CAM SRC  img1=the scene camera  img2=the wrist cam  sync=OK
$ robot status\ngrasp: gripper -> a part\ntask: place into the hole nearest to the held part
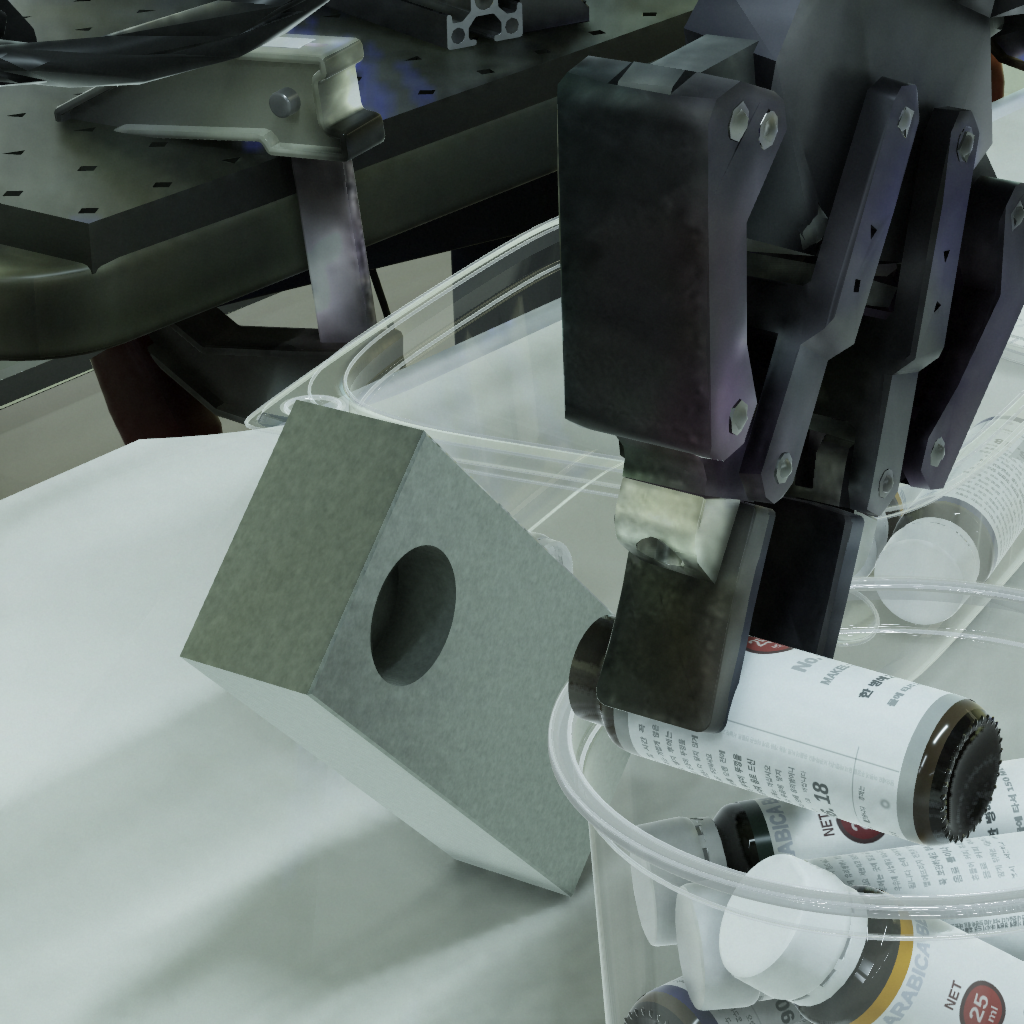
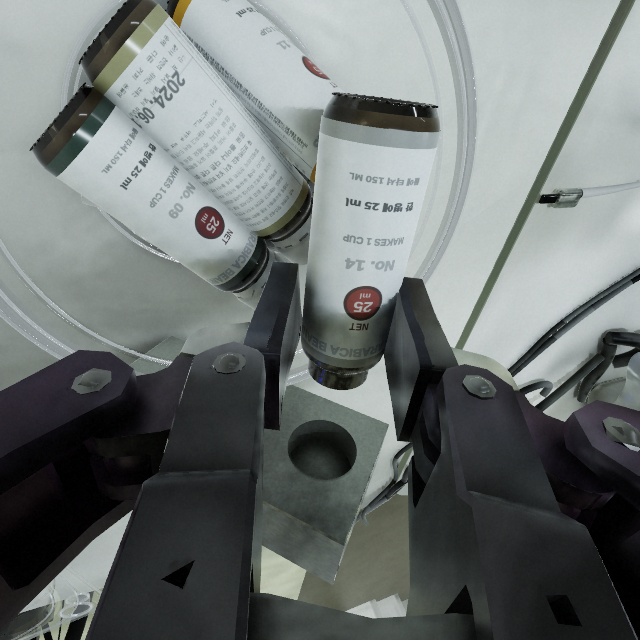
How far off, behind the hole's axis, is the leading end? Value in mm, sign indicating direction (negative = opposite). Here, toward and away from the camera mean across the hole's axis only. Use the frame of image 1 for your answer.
-0.5
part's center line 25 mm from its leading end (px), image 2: [350, 297]
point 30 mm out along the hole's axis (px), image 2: [332, 388]
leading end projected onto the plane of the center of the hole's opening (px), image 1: [412, 615]
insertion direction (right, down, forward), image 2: [-0.10, 0.82, 0.57]
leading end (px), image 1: [598, 667]
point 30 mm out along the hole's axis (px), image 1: [557, 655]
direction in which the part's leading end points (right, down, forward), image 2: [-0.10, 0.83, 0.55]
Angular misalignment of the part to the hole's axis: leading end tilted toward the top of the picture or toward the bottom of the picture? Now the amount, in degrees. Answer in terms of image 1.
up, 1°
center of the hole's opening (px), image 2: [322, 447]
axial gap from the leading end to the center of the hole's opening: 38.6 mm
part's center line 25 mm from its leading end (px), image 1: [726, 705]
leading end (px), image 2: [337, 368]
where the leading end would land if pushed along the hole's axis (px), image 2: [323, 447]
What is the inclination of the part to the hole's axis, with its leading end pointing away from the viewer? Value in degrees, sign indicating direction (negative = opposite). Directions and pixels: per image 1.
0
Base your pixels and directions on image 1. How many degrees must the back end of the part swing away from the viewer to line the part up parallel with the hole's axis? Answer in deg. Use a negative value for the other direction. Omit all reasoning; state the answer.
0
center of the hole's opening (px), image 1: [413, 615]
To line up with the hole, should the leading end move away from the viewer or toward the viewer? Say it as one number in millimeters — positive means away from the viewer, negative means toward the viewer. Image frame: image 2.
0.0
